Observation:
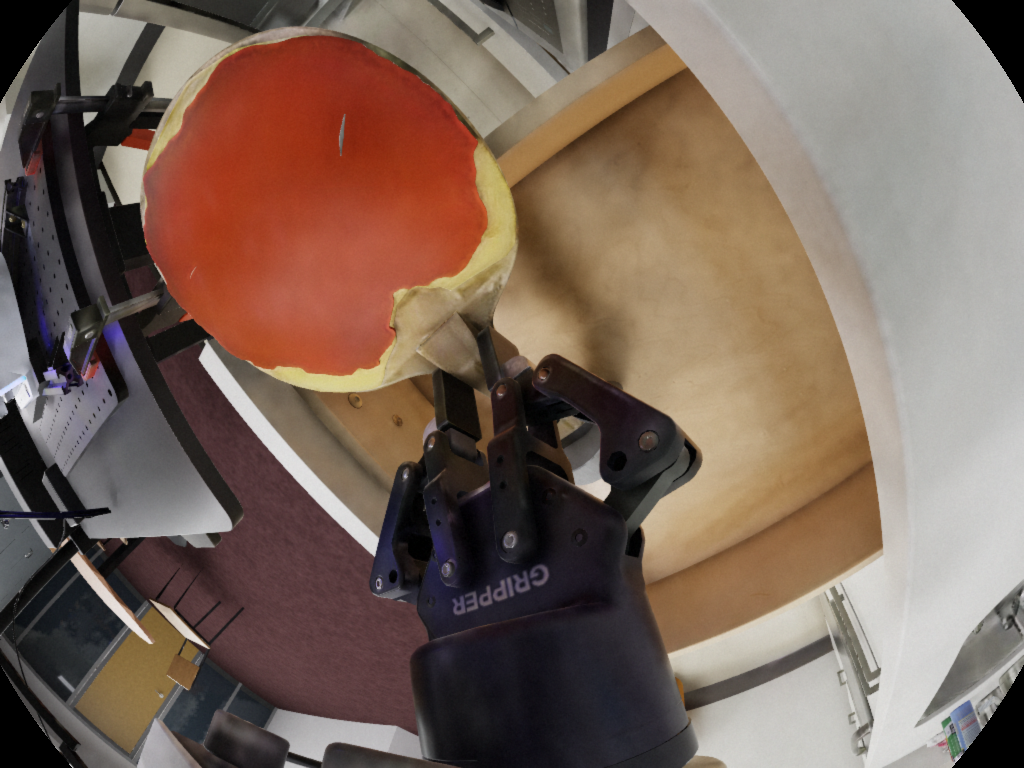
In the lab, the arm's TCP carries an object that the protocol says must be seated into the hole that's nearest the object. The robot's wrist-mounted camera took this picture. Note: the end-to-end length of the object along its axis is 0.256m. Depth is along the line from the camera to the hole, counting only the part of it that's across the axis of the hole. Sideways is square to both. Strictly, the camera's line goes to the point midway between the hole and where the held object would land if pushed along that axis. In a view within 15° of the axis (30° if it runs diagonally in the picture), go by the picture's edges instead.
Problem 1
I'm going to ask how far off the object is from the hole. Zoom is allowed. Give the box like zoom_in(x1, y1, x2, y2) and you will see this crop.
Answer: zoom_in(410, 240, 650, 480)
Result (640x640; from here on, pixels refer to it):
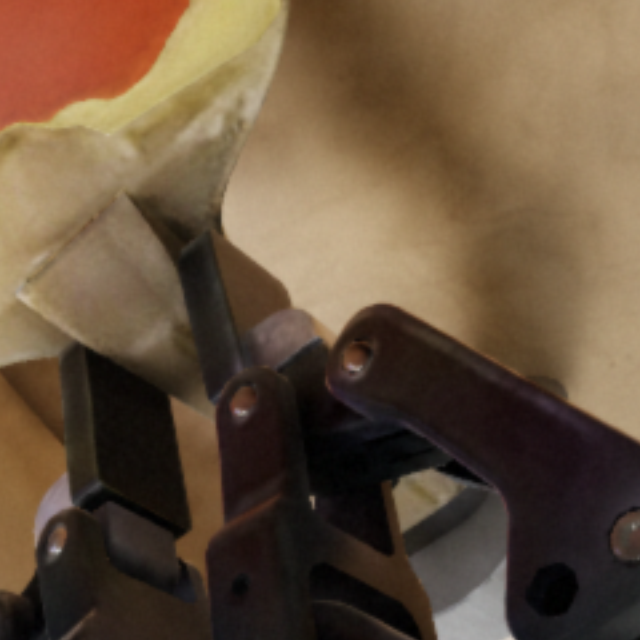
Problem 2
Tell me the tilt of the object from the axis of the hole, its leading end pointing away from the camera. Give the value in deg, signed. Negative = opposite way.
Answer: -1
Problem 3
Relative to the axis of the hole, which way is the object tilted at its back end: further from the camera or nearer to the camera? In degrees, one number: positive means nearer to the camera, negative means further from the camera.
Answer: -1
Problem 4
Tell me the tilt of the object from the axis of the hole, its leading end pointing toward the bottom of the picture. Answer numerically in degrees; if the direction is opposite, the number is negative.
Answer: +1
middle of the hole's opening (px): [418, 492]
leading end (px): [415, 479]
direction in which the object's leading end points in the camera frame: [0.65, 0.48, 0.60]
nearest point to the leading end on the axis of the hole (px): [406, 483]
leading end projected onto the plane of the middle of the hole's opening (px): [428, 488]
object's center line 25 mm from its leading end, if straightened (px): [349, 431]
